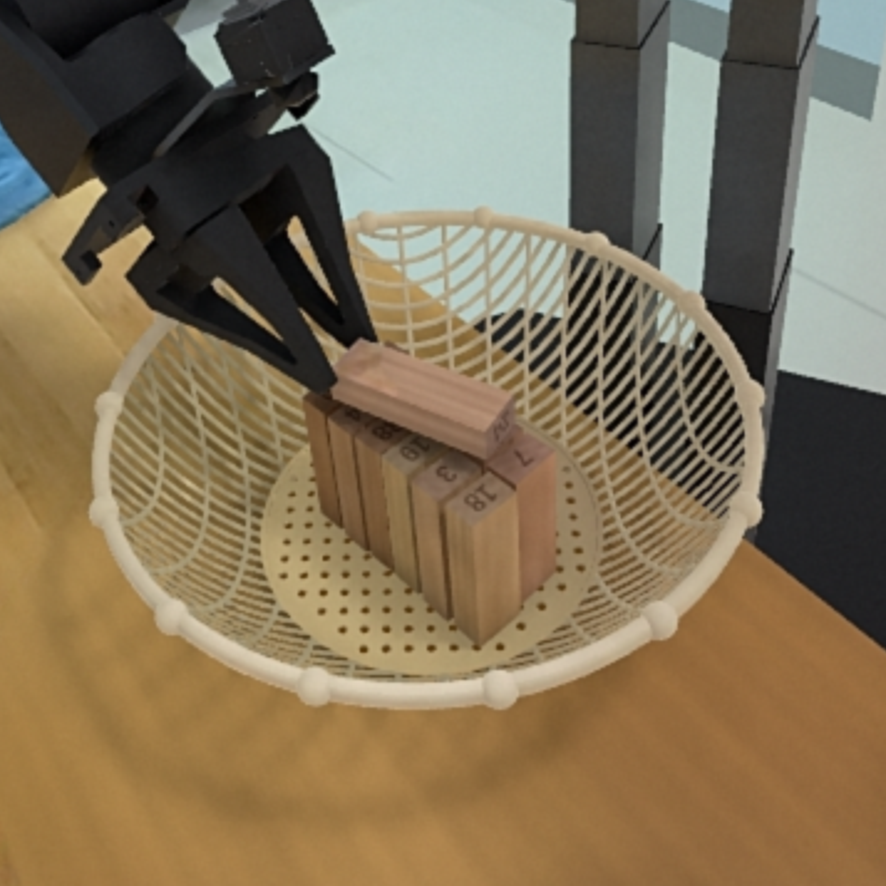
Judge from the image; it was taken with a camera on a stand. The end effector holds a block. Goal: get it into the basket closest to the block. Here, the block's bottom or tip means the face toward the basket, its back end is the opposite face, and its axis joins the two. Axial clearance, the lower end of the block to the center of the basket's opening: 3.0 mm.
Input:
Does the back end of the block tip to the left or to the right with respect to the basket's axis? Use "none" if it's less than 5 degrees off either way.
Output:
none
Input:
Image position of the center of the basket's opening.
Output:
(417, 395)
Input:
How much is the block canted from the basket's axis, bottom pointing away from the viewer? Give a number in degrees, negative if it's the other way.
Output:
-1
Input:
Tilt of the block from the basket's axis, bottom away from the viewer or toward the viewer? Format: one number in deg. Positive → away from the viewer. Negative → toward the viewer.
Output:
-1
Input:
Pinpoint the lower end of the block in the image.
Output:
(422, 409)
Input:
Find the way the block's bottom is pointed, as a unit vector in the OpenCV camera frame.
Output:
[0.12, 0.84, 0.53]
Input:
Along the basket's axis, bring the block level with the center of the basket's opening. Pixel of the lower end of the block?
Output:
(422, 415)
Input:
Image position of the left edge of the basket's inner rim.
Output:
(107, 420)
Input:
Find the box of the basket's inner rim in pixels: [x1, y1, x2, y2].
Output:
[103, 213, 748, 682]
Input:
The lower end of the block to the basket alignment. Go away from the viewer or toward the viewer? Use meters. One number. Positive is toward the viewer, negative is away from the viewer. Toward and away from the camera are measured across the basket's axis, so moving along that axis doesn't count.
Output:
-0.0108
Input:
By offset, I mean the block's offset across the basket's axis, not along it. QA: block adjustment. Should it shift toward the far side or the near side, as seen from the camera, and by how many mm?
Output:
Far side, 10.8 mm
